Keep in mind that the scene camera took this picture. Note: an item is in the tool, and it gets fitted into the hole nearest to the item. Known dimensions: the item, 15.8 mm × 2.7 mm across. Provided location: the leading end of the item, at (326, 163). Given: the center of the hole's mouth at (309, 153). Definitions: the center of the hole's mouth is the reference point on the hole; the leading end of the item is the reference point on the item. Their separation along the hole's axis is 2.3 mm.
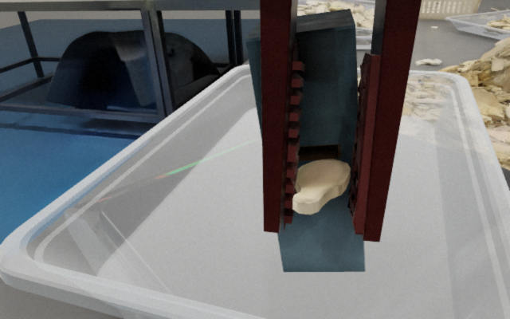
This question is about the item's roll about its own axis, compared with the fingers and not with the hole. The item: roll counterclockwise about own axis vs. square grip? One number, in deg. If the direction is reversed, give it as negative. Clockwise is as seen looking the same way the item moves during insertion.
10

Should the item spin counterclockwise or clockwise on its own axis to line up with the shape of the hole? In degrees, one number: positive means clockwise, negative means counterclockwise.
2

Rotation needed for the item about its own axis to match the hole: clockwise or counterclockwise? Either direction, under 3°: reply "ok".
ok

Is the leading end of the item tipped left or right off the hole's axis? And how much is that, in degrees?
Right, 7°

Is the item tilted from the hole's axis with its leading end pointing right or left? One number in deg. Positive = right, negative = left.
7

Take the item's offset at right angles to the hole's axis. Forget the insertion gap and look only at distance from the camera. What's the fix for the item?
Move it toward the camera.

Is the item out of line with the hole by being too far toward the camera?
No

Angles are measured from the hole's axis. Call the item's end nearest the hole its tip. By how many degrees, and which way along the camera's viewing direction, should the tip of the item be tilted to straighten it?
10° toward the camera
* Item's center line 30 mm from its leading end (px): (310, 201)
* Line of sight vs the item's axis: 19°
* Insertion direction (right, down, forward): [0.16, -0.47, 0.87]
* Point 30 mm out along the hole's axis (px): (304, 208)
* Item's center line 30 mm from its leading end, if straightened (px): (325, 222)
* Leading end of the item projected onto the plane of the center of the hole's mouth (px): (326, 159)
